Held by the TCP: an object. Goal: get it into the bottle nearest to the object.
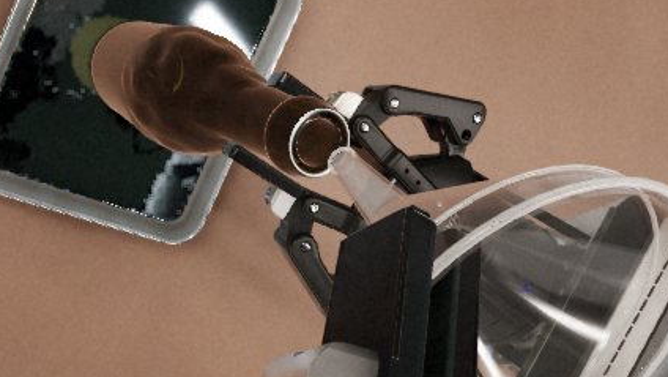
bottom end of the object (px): [341, 160]
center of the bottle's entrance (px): [319, 143]
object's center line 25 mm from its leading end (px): [369, 190]
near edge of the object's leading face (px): [329, 155]
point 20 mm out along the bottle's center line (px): [348, 155]
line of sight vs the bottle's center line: 34°
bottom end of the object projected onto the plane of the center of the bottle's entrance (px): [337, 158]
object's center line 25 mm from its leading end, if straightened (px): [379, 177]
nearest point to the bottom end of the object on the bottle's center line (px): [323, 144]
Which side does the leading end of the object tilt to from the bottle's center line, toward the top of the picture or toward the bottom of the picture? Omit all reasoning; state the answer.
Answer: up
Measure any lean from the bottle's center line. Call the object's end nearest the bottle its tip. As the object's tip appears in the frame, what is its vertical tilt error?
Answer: Tip tilted up
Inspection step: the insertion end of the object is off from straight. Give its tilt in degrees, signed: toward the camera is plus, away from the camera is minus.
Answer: -3°
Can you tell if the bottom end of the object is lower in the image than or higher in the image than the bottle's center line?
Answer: lower
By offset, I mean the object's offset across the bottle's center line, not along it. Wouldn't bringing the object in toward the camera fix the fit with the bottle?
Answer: Yes
